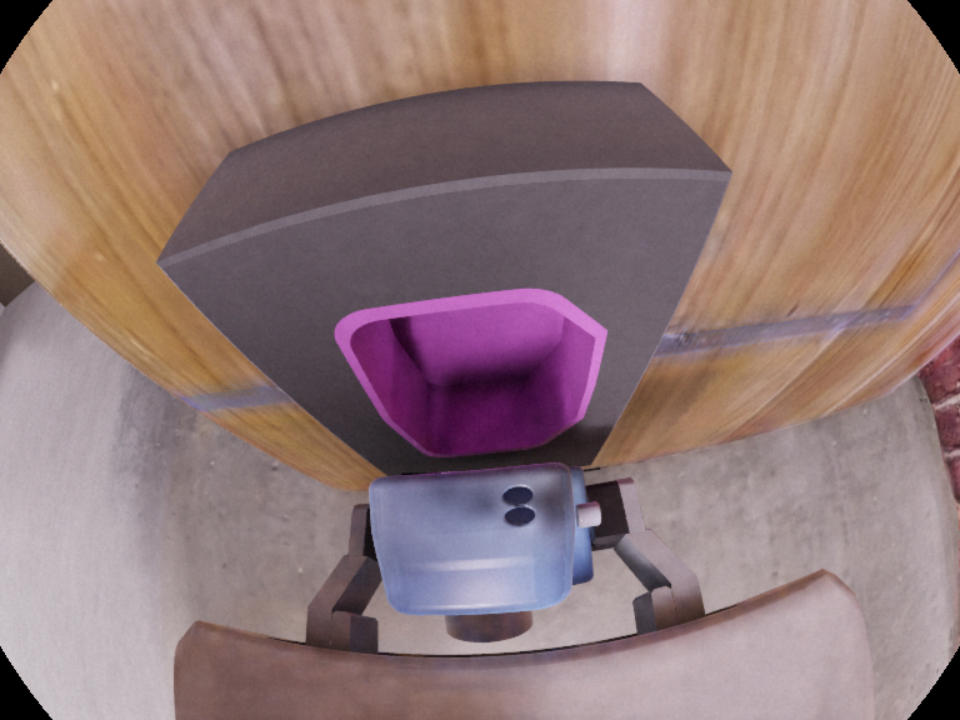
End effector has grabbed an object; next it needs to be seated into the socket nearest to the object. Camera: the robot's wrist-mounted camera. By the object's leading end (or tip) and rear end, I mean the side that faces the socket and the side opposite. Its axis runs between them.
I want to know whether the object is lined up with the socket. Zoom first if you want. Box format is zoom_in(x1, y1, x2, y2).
zoom_in(200, 230, 690, 720)
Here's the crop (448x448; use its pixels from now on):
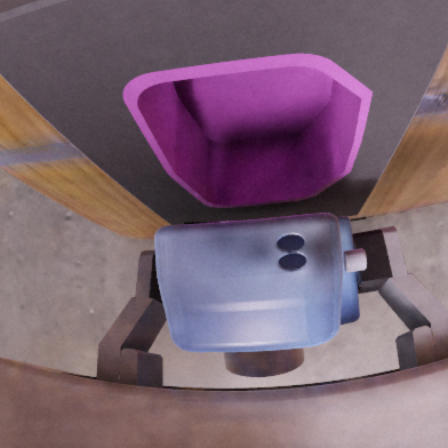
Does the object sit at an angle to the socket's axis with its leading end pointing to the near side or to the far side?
near side
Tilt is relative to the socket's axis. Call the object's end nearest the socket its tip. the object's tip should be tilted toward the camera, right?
no
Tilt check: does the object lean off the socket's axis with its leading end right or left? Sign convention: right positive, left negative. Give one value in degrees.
-1
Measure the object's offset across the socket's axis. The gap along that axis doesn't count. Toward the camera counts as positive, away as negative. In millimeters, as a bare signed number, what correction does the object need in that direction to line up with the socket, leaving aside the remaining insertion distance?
16.0
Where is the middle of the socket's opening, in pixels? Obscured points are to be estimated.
(260, 159)
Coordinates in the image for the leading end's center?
(264, 221)
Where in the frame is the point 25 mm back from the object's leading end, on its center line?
(271, 295)
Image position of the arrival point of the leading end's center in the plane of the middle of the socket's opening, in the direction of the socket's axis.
(261, 178)
